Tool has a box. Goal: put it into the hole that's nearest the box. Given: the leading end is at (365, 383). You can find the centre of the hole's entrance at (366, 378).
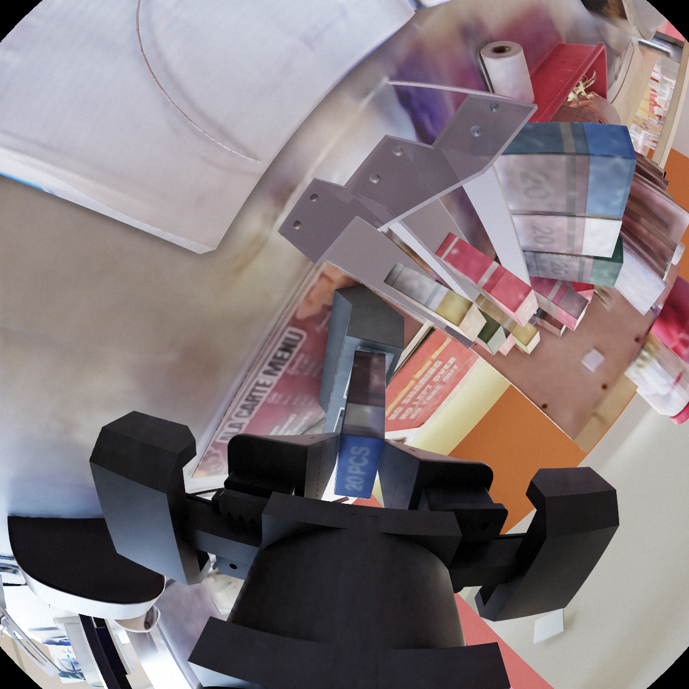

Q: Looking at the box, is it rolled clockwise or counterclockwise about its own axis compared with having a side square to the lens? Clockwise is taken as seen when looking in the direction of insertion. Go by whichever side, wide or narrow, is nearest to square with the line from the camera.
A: Clockwise
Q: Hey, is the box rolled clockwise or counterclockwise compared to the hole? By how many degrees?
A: Counterclockwise, 7.3°
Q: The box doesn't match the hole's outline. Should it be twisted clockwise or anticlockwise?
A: clockwise
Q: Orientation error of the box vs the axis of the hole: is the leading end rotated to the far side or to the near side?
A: Far side
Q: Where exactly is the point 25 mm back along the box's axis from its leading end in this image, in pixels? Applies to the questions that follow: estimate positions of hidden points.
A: (363, 403)
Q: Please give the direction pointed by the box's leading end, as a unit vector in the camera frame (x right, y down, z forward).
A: [0.11, -0.46, 0.88]
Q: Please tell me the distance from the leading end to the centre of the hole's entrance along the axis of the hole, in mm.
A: 8 mm
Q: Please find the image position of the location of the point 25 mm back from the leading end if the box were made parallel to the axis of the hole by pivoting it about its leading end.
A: (362, 409)
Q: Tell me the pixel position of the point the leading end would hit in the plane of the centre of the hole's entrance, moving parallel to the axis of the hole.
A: (366, 375)
